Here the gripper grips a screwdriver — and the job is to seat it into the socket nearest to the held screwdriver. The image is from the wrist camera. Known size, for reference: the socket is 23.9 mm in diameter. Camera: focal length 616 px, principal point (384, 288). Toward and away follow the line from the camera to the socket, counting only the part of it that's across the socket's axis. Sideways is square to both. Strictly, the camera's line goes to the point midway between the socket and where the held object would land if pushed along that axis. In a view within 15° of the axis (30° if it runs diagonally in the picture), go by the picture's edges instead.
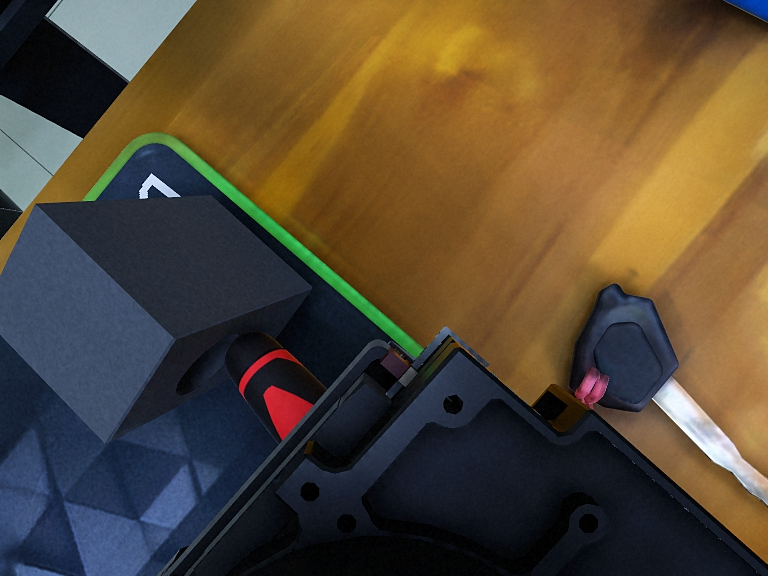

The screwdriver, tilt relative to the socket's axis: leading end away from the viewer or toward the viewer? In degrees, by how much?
away, 13°

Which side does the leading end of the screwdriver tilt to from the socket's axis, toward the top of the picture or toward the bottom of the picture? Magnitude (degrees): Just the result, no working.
up, 5°

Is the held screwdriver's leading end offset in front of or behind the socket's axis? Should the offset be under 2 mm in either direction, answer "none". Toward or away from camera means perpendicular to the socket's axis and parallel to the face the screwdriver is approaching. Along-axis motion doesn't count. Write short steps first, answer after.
Leading end at (239, 343), socket at (208, 364)
Gap along the axis ≈ 0.9 mm
Pushed straight in, it lands at (237, 341)
Its miss has a component of 3.5 px away from the viewer
Scale that way ≈ 0.91 px/mm
Offset = 3.5 / 0.91 = 3.8 mm
Answer: behind

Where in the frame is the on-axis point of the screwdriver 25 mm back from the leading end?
(289, 401)

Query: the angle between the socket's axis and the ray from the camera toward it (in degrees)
74°

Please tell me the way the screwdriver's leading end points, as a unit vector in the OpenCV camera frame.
[-0.67, -0.63, 0.39]

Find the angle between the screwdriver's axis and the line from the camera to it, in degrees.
61°

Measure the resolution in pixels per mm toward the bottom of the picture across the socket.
3.6

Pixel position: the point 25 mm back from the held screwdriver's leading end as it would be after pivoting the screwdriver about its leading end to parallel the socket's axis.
(298, 399)
